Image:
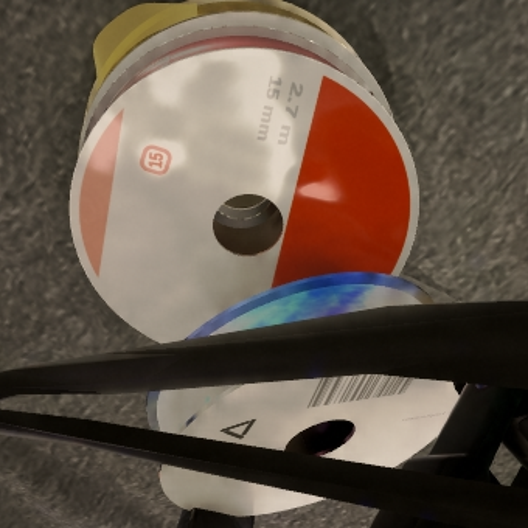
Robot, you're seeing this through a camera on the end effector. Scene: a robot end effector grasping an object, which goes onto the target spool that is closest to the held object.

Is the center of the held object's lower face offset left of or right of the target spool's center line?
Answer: right
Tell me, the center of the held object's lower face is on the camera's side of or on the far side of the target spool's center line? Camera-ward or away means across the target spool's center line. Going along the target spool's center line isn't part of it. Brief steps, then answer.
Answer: Leading end at (297, 376), target spool at (247, 227)
Gap along the axis ≈ 33.7 mm
Pushed straight on, it lands at (283, 306)
Its miss has a component of 83.5 px away from the camera
Scale that way ≈ 2.87 px/mm
Offset = 83.5 / 2.87 = 29.1 mm
=> far side
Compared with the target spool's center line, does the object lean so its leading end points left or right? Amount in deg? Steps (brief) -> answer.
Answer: Leading end at (297, 376)
10 mm back along its center line: (309, 407)
If it were straight, that would be at (302, 401)
The difference has a component of 6.6 px right
At about 3.85 px/mm, that's 6.6 / 3.85 = 1.7 mm
Its back end leans asin(1.7 / 10) = 10° that way, so its leading end points left
=> 10 degrees left
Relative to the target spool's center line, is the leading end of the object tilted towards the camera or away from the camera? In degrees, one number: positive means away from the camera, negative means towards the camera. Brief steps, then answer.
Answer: If it were straight, the object would be seen about 41° from end-on
It's seen about 60° from end-on
Its back end leans 60 - 41 = 19° away from the camera, so its leading end points towards the camera
=> -19
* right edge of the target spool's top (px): (420, 198)
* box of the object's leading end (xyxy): [146, 271, 439, 456]
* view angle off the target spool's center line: 28 degrees
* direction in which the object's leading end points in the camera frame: [-0.30, -0.76, 0.58]
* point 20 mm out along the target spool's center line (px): (252, 263)
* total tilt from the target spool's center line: 21 degrees
